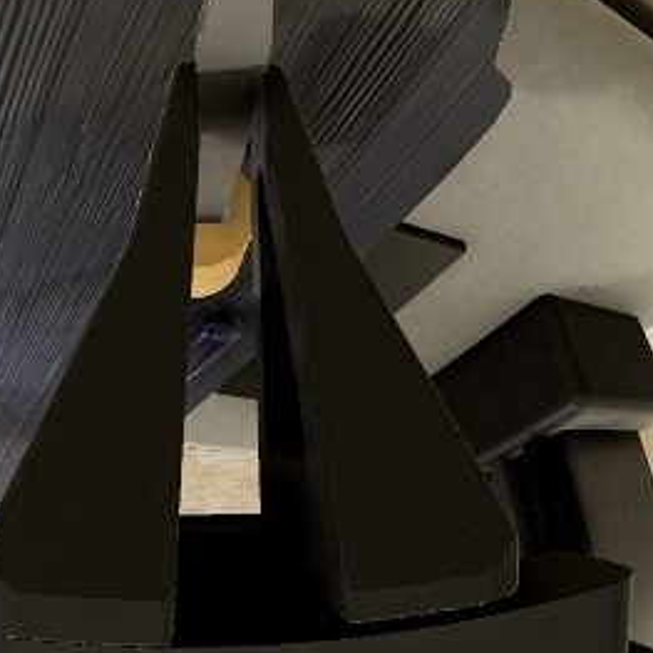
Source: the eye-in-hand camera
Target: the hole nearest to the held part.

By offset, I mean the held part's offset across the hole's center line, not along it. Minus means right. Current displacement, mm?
-2.8 mm
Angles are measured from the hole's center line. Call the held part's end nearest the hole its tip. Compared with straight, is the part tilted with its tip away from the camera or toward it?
It's tilted with its tip toward the camera.
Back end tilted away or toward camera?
away
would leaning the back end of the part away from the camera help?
no
